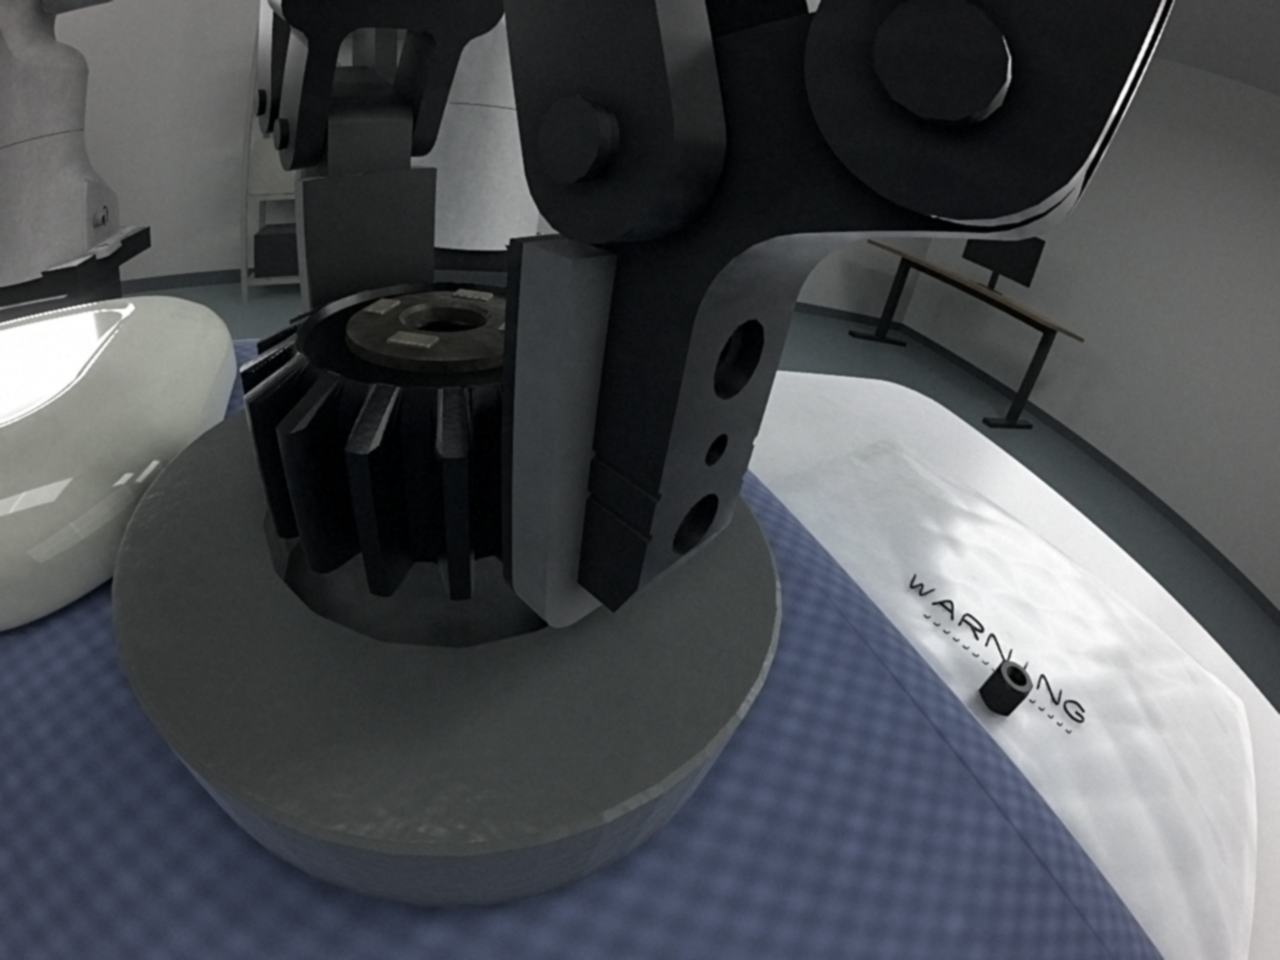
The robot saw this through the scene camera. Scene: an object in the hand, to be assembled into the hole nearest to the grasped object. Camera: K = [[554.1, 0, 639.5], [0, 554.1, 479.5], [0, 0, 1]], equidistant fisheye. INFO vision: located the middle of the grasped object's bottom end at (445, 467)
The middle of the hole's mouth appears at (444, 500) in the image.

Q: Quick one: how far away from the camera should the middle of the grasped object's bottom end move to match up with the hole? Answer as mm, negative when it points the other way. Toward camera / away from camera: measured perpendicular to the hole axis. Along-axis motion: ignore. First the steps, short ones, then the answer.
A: Lower end at (445, 467), hole at (444, 500)
Gap along the axis ≈ 5.3 mm
Pushed straight in, it lands at (444, 497)
Its miss has a component of 3.0 px away from the camera
Scale that way ≈ 4.05 px/mm
Offset = 3.0 / 4.05 = 0.7 mm
So: -0.7

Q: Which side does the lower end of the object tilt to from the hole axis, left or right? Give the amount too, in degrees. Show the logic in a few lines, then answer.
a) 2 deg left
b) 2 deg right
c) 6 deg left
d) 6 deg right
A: Lower end at (445, 467)
20 mm back along its center line: (445, 335)
If it were straight, that would be at (451, 334)
The difference has a component of 6.1 px left
At about 7.85 px/mm, that's 6.1 / 7.85 = 0.8 mm
Its top leans asin(0.8 / 20) = 2° that way, so its lower end points right
So: b

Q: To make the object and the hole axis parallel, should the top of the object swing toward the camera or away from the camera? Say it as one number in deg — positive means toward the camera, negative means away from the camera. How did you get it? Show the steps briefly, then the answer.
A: If it were straight, the object would be seen about 57° from end-on
It's seen about 56° from end-on
Its top leans 57 - 56 = 1° toward the camera, so its lower end points away from the camera
So: -1

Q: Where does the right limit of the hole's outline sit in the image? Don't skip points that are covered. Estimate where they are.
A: (620, 501)

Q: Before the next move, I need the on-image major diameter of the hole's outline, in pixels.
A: 361 px

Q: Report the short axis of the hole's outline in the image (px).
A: 233 px

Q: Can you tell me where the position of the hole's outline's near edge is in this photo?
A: (448, 648)

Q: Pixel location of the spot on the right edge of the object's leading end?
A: (620, 465)

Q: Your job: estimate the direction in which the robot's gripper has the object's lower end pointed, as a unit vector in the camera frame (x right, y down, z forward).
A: [-0.17, 0.81, 0.55]

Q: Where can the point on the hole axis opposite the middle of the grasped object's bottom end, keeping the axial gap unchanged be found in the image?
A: (445, 470)
